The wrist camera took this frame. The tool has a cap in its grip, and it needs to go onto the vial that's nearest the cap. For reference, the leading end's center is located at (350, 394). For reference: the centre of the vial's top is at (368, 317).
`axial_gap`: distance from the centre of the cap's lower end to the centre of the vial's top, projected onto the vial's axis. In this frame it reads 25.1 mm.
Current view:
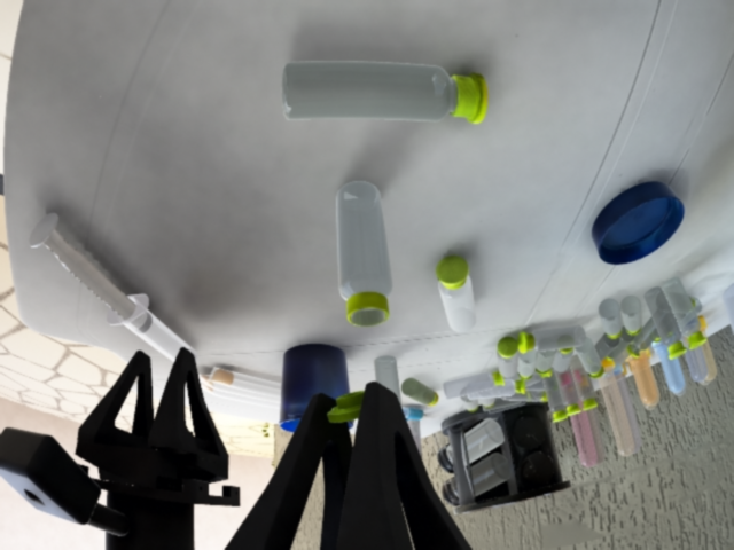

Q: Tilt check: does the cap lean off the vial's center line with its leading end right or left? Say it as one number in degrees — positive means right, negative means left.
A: -11.2
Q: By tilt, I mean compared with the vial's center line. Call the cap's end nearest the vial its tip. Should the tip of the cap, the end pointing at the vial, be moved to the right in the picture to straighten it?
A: Yes
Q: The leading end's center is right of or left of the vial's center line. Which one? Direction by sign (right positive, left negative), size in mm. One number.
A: -8
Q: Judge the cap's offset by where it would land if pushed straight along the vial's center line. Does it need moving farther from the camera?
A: No.
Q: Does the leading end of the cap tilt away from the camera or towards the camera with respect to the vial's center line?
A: Towards
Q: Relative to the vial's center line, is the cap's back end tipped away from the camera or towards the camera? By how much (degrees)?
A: Away, 24.1 degrees
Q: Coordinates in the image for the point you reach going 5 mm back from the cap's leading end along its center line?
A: (354, 409)
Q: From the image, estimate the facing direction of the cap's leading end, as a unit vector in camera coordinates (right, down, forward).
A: [-0.27, -0.95, 0.17]
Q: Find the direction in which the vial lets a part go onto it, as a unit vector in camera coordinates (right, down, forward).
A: [-0.08, -0.82, 0.57]
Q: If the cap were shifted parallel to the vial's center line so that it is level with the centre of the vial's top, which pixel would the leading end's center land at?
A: (346, 324)
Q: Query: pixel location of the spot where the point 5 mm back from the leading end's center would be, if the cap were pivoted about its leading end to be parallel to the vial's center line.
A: (351, 409)
